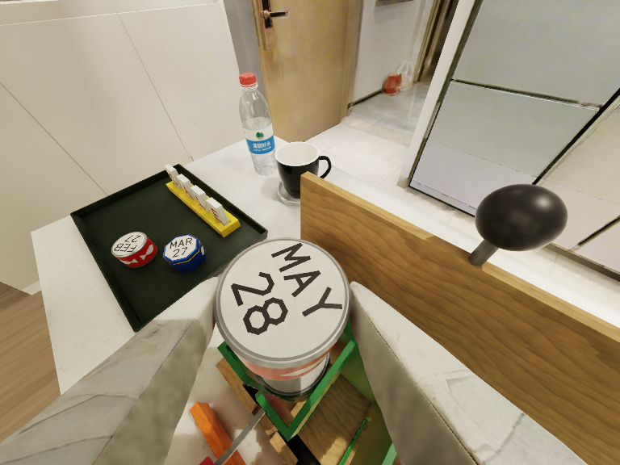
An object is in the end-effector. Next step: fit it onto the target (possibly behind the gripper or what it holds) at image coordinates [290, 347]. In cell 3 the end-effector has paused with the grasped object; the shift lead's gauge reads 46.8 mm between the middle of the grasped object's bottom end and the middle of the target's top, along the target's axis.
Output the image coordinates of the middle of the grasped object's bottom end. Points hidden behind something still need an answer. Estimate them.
(285, 318)

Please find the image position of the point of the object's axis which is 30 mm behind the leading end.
(284, 295)

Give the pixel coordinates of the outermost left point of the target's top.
(251, 348)

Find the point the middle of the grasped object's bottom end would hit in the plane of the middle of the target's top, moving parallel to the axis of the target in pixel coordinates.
(293, 342)

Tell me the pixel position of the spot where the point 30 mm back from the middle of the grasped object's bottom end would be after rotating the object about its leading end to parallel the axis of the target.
(276, 294)

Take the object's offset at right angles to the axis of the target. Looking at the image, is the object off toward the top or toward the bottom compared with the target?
It's off toward the top of the image.

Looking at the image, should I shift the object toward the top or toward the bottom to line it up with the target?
Shift it toward the bottom of the image.

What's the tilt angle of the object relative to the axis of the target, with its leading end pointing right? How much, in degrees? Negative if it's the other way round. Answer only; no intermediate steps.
-6.4

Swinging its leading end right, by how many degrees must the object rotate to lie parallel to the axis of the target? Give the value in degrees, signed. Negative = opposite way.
6.4

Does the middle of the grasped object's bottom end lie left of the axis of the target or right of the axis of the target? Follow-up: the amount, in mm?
Right, 1 mm

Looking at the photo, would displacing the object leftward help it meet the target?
Yes
